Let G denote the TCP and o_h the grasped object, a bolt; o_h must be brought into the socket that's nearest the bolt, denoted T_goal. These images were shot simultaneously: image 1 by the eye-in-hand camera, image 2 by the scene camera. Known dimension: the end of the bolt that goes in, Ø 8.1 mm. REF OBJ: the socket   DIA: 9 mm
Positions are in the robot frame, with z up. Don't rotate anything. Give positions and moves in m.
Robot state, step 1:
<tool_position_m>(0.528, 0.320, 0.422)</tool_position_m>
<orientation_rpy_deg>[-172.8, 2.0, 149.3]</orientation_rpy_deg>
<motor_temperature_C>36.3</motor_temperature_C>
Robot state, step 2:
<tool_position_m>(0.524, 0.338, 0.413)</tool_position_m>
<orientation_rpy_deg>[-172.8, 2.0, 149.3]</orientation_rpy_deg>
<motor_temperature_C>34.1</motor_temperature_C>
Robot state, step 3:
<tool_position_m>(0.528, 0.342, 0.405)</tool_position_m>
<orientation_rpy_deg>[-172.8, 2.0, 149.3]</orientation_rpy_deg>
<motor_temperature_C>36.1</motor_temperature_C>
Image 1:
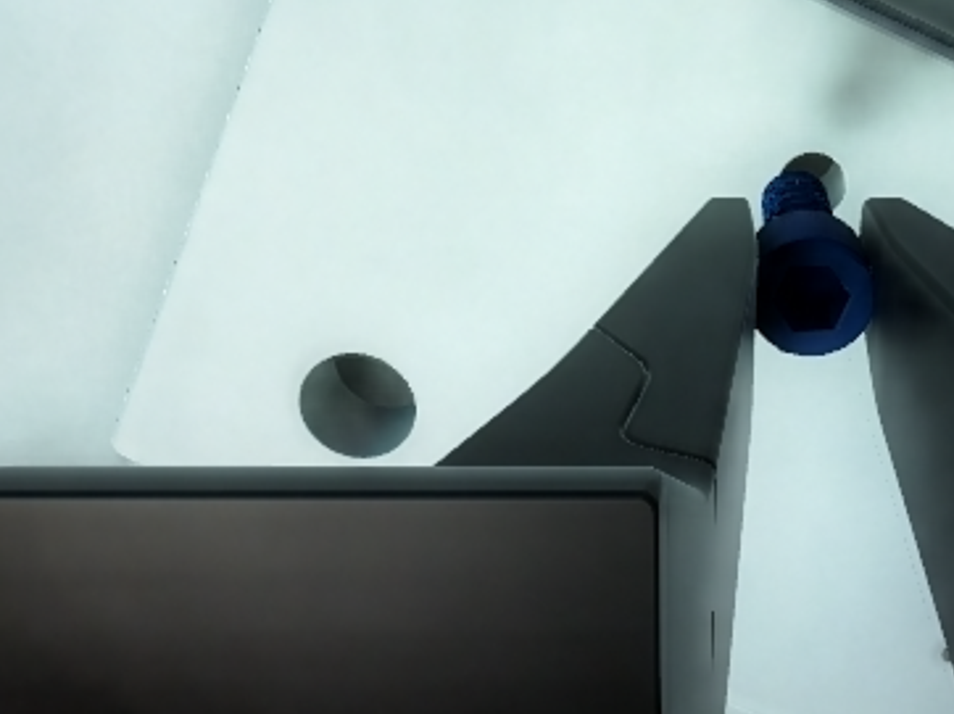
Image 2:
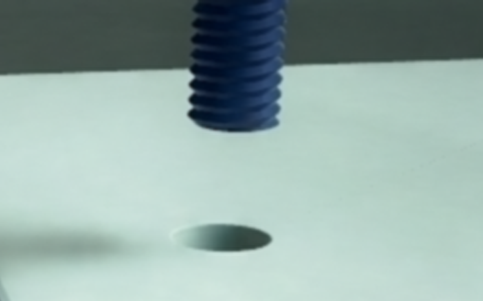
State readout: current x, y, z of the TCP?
(0.528, 0.342, 0.405)
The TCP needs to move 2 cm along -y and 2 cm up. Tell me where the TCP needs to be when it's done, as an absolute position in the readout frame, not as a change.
(0.528, 0.322, 0.425)
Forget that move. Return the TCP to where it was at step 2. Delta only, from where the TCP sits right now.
(-0.004, -0.004, 0.008)
